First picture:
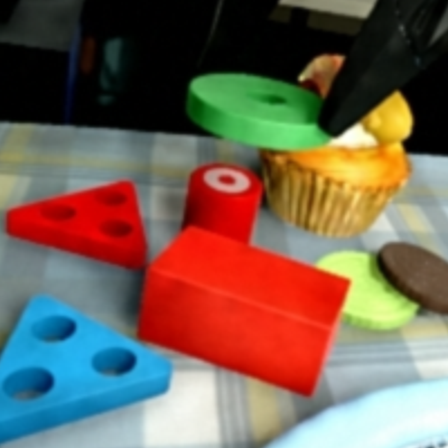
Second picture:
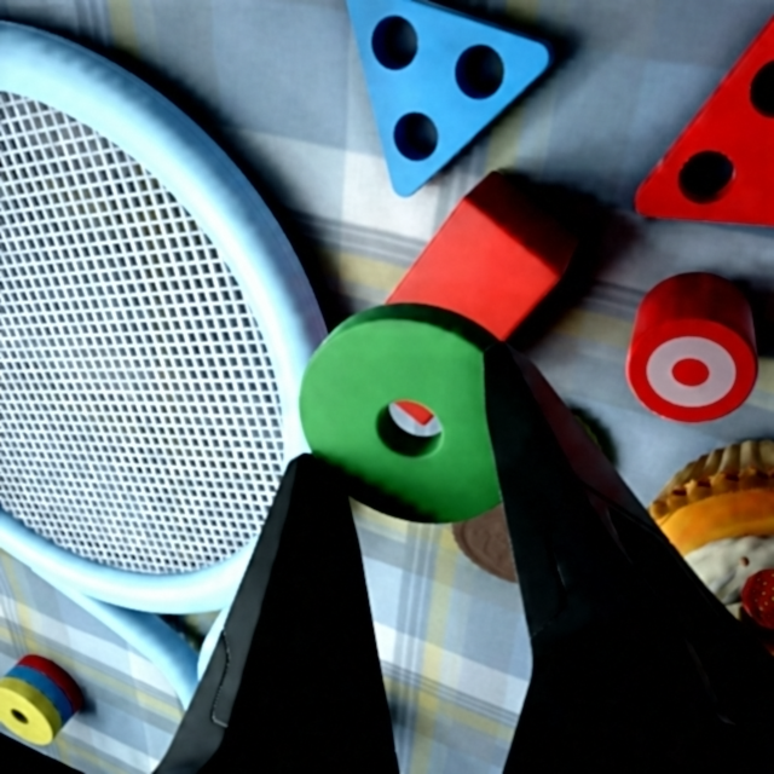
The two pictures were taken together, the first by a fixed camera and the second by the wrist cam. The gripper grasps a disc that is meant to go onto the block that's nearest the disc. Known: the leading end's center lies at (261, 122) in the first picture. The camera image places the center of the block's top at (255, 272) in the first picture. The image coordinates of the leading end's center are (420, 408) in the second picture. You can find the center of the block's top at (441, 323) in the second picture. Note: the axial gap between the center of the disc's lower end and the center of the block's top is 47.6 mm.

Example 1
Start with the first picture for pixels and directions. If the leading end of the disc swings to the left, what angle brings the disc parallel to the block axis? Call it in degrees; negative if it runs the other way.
+1
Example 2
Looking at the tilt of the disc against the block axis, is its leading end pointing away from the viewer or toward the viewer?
Toward
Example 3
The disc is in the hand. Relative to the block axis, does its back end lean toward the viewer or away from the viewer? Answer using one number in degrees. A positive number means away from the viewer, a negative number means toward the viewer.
+4
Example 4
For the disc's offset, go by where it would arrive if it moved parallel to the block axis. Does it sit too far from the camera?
Yes.
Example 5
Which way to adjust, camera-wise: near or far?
Near.
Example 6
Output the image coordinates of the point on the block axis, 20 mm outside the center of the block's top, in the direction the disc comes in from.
(267, 218)
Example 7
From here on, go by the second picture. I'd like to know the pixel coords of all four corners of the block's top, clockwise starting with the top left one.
(463, 193), (565, 276), (423, 430), (339, 362)
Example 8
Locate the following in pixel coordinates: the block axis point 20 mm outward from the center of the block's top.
(415, 358)
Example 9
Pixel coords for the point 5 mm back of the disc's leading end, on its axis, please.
(413, 421)
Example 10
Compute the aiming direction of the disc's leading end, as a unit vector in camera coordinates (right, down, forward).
[0.29, -0.49, 0.82]
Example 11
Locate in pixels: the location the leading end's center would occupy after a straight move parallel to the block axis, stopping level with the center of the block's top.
(482, 312)
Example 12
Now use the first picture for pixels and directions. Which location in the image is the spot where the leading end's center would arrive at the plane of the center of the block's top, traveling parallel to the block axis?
(234, 253)
